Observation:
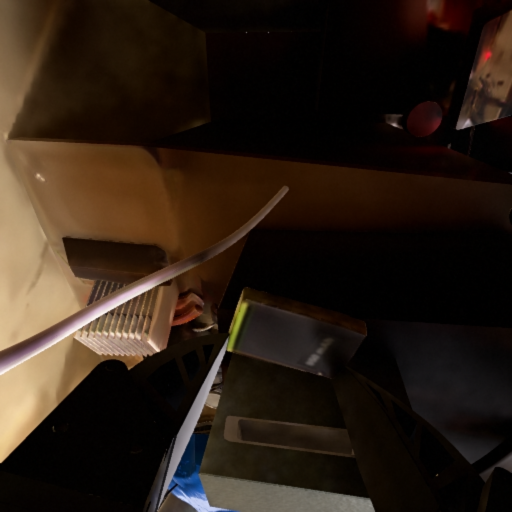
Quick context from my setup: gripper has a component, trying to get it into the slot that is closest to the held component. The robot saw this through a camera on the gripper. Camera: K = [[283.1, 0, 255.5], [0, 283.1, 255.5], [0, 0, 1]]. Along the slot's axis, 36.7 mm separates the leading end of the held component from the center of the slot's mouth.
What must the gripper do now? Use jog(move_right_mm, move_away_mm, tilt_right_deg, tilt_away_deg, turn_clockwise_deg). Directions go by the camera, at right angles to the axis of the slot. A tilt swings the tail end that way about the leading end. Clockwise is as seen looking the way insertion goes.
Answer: jog(6.5, -15.8, -15, 4, 1)
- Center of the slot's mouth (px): (295, 436)
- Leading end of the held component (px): (281, 361)
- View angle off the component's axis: 38 deg
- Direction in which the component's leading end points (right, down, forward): [-0.19, 0.81, 0.56]
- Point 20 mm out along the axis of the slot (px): (295, 413)
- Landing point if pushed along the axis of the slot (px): (282, 405)
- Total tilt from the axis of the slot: 16 deg
